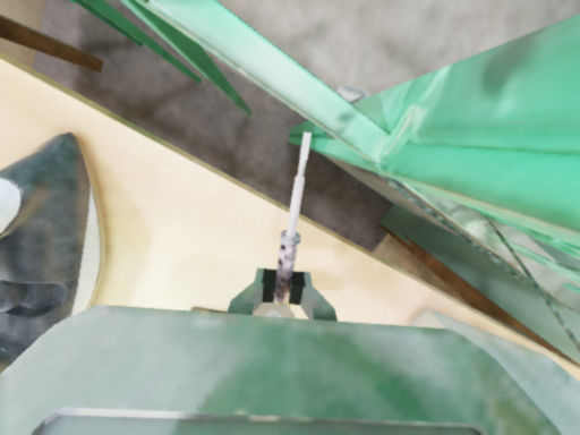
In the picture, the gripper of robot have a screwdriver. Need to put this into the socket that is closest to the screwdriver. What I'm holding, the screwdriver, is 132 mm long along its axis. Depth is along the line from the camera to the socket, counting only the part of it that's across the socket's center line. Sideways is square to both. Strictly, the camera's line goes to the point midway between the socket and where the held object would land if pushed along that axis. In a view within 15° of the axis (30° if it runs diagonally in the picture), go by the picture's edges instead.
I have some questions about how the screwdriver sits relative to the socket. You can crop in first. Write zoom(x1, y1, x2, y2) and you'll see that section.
zoom(210, 240, 330, 360)
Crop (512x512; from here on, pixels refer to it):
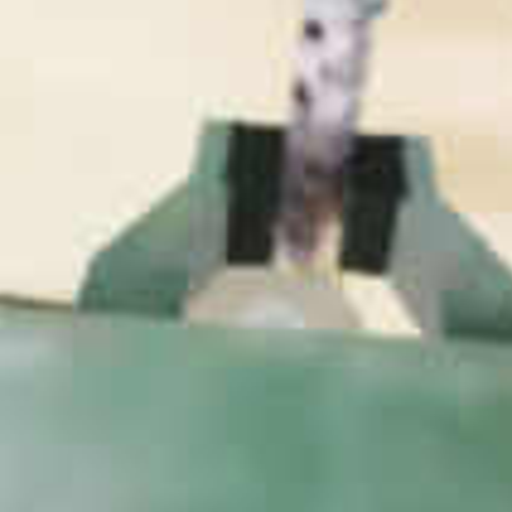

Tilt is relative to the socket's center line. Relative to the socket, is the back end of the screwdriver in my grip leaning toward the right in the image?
No

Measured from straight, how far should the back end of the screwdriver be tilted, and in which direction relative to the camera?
3°, toward the camera

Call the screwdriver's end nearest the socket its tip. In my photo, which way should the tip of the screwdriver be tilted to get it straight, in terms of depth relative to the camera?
Away from the camera

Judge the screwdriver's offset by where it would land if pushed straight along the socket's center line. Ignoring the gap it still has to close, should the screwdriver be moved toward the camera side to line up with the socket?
Yes

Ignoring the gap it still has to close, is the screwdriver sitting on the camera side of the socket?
No
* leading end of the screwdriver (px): [299, 254]
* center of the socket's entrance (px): [269, 337]
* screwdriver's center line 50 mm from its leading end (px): [327, 89]
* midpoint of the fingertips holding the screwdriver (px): [313, 150]
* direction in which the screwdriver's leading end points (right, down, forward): [-0.12, 0.78, 0.61]
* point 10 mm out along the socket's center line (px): [277, 320]
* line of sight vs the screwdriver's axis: 29°
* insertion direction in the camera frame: [-0.22, 0.70, 0.67]
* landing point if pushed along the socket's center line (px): [276, 305]
